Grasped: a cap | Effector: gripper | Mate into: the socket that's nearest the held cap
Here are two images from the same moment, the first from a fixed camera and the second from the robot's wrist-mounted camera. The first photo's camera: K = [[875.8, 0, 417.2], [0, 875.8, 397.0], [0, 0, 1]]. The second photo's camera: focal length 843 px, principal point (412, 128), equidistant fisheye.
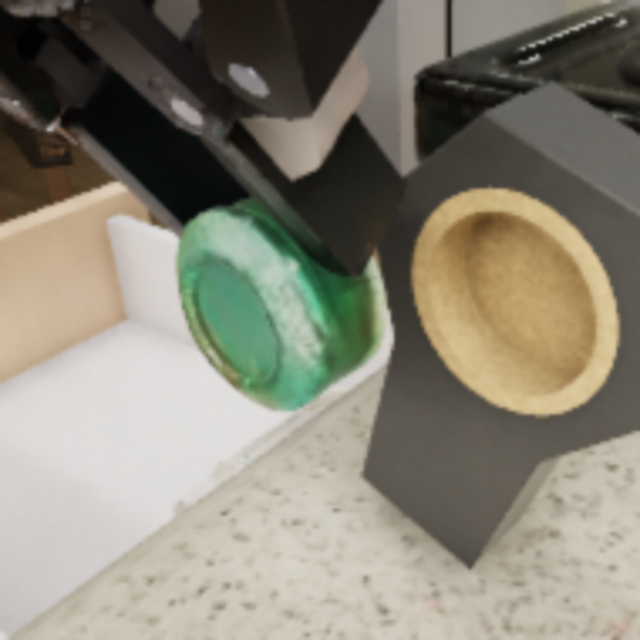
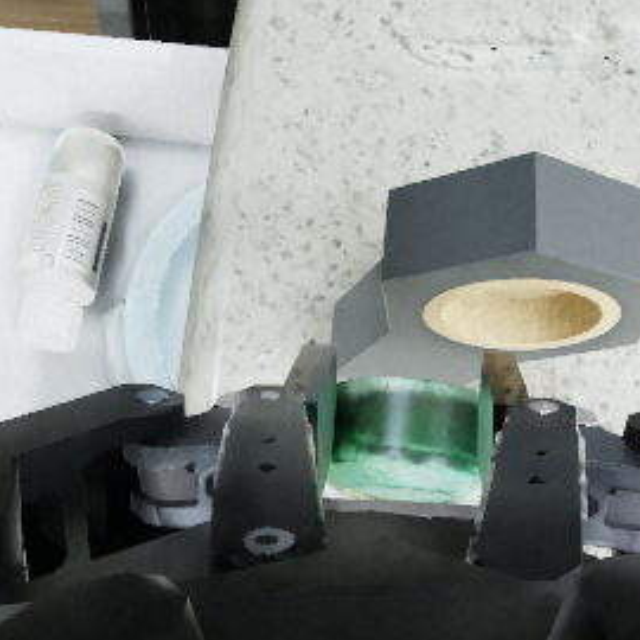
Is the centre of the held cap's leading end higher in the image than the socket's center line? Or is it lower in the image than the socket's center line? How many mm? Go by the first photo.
25.3 mm higher
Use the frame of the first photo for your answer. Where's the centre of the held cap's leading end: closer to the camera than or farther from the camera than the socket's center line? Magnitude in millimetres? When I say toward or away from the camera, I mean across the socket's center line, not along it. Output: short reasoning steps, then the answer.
The first photo: leading end at (315, 280), socket at (507, 307)
The second photo: leading end at (408, 400), socket at (521, 318)
Let g be the gap along the axis, d the offset away from the first photo's camera, and s the offset downward in the first photo
s ≈ -25.3 mm
In the first photo it looks 28.0 mm out along the axis: 0.67 g + 0.74 d + 0.08 s = 28.0
In the second photo it looks -25.7 mm across the axis (right is positive): -0.9 d + 0.43 s = -25.7
Solving: g = 26.6 mm, d = 16.5 mm
Answer: 16.5 mm farther
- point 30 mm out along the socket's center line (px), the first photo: (419, 370)
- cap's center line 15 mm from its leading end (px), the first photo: (260, 309)
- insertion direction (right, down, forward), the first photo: [0.61, -0.46, 0.64]
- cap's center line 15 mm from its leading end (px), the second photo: (403, 463)
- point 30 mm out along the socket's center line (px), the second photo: (520, 431)
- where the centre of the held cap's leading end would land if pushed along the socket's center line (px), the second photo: (415, 294)
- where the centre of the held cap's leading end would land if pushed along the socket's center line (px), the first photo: (398, 235)
